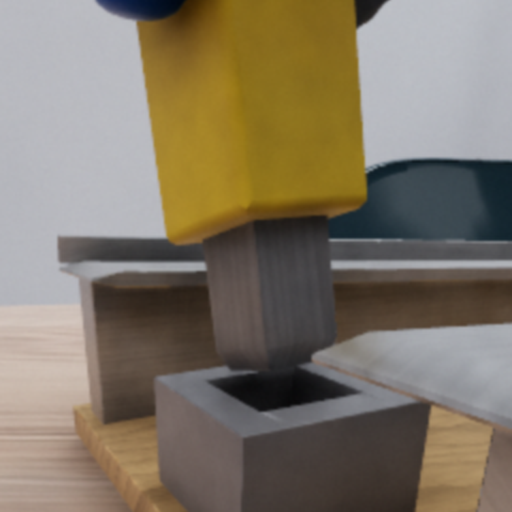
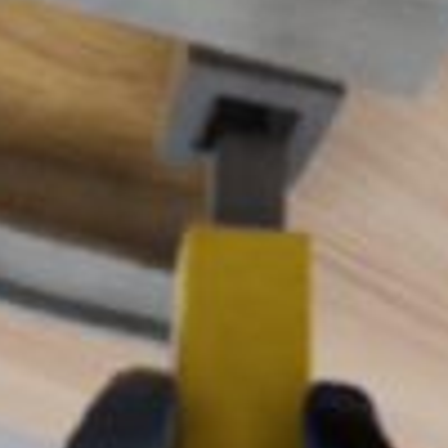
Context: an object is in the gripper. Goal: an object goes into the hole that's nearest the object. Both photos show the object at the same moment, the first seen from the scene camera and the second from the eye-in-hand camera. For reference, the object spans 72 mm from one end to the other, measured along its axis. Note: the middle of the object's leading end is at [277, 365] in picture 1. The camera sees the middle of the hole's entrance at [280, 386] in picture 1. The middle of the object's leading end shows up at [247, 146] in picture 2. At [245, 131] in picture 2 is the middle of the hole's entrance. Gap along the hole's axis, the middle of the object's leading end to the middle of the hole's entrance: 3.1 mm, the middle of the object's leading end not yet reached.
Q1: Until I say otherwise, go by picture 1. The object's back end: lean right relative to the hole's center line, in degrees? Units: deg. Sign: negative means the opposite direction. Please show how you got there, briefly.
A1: Leading end at [277, 365]
30 mm back along its center line: [252, 133]
If it were straight, that would be at [286, 120]
The difference has a component of 34.1 px left
At about 8.24 px/mm, that's 34.1 / 8.24 = 4.1 mm
Its back end leans asin(4.1 / 30) = 8° that way, so its leading end points right
=> -8
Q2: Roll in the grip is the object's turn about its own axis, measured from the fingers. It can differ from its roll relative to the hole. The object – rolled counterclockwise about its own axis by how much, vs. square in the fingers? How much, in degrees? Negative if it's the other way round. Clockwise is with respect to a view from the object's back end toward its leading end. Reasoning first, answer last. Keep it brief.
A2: Across its leading end, its midline runs from [245, 372] to [306, 359]
Square in the fingers, that would run from [248, 372] to [304, 359]
So it's rolled about 5° clockwise
=> -5
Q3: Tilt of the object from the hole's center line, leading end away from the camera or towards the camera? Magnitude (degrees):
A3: 9 degrees towards
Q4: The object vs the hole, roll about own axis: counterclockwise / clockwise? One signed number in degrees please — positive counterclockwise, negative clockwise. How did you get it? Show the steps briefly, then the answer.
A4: Across its leading end, its midline runs from [245, 372] to [306, 359]
Matched to the hole, that would run from [243, 371] to [309, 359]
So it's rolled about 7° counterclockwise
=> 7
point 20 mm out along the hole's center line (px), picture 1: [286, 236]
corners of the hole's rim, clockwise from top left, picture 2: [215, 95], [299, 113], [273, 163], [194, 147]
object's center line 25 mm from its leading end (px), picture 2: [240, 281]
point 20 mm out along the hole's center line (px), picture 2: [243, 225]
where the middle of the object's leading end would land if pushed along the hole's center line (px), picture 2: [247, 132]
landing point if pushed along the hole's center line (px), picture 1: [276, 386]
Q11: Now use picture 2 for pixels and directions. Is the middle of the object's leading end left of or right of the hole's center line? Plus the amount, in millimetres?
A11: 0.4 mm right
